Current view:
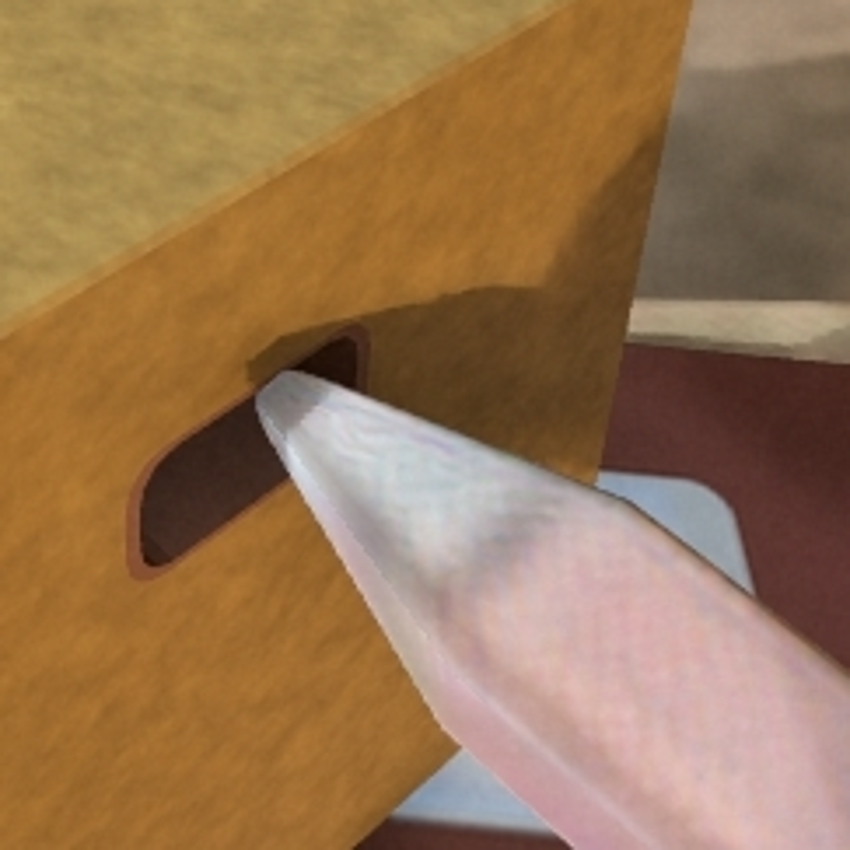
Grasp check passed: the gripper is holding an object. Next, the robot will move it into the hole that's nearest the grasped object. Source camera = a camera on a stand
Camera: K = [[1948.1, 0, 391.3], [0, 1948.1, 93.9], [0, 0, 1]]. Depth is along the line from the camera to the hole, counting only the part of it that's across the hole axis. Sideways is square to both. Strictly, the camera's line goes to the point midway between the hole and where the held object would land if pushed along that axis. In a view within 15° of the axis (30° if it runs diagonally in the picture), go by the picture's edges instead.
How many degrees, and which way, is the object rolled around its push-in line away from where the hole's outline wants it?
8° counterclockwise.

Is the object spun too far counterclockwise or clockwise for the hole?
Counterclockwise

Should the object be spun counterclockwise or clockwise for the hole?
Clockwise

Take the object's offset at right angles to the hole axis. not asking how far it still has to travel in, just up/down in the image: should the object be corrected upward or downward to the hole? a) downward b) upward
a

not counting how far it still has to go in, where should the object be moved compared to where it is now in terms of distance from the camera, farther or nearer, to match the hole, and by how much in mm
farther, 10 mm

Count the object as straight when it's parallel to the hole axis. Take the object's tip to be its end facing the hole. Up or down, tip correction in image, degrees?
Down 2°

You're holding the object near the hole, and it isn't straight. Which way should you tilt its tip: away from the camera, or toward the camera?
away

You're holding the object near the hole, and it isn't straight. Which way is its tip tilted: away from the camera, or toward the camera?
toward

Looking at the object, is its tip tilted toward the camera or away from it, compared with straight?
toward
